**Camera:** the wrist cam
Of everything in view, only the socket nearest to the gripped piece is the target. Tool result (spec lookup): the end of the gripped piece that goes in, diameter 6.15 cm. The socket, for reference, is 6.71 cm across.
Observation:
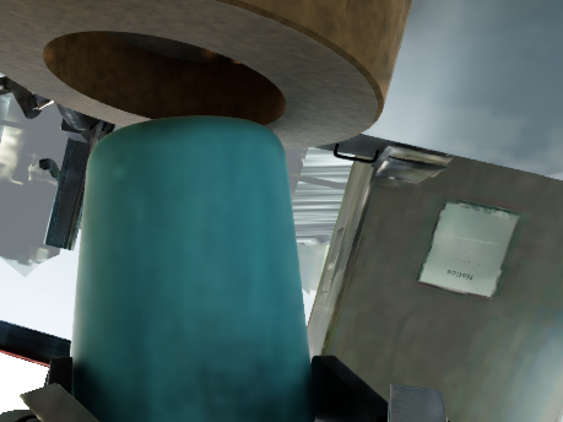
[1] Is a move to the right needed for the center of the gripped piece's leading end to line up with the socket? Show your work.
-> Leading end at x=183, y=132, socket at x=161, y=88
Gap along the axis ≈ 6.6 mm
Pushed straight in, it lands at x=188, y=110
Its miss has a component of 31.3 px to the right
Scale that way ≈ 3.48 px/mm
Offset = 31.3 / 3.48 = 9.0 mm
Answer: no
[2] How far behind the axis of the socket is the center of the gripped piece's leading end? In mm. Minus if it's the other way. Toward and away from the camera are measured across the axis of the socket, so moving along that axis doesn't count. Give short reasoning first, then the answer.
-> Leading end at x=183, y=132, socket at x=161, y=88
Gap along the axis ≈ 6.6 mm
Pushed straight in, it lands at x=188, y=110
Its miss has a component of 15.4 px away from the viewer
Scale that way ≈ 1.06 px/mm
Offset = 15.4 / 1.06 = 14.5 mm
Answer: +14.5
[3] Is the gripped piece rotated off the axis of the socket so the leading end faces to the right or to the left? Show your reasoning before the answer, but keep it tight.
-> Leading end at x=183, y=132
50 mm back along its center line: x=185, y=297
If it were straight, that would be at x=143, y=293
The difference has a component of 42.0 px to the right
At about 3.25 px/mm, that's 42.0 / 3.25 = 12.9 mm
Its back end leans asin(12.9 / 50) = 15° that way, so its leading end points to the left
Answer: left
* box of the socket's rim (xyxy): [42, 30, 285, 128]
